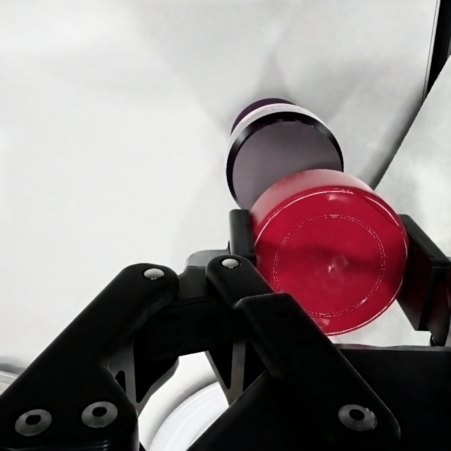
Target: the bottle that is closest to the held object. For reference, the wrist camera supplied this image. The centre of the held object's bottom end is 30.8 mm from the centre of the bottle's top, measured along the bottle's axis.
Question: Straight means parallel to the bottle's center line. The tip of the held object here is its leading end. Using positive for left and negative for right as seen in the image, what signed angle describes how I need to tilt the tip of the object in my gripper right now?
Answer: -3°
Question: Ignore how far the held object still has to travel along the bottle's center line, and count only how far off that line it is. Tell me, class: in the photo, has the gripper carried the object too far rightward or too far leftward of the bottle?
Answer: It has carried it too far rightward.
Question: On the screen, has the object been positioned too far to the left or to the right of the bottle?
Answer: It has been positioned too far to the right.
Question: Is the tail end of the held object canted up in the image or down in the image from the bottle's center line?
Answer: down
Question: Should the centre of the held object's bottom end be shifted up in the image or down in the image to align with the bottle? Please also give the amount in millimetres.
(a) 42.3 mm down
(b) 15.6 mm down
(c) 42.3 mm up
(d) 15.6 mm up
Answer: d
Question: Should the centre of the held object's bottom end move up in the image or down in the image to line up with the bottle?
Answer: up
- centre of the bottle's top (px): [287, 176]
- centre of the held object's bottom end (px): [315, 240]
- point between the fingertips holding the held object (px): [314, 235]
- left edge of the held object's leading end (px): [241, 241]
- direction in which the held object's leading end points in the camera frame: [-0.03, -0.35, 0.94]
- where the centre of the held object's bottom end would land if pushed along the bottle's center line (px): [304, 215]
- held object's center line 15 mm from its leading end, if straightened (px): [322, 256]
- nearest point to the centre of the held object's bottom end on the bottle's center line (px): [295, 195]
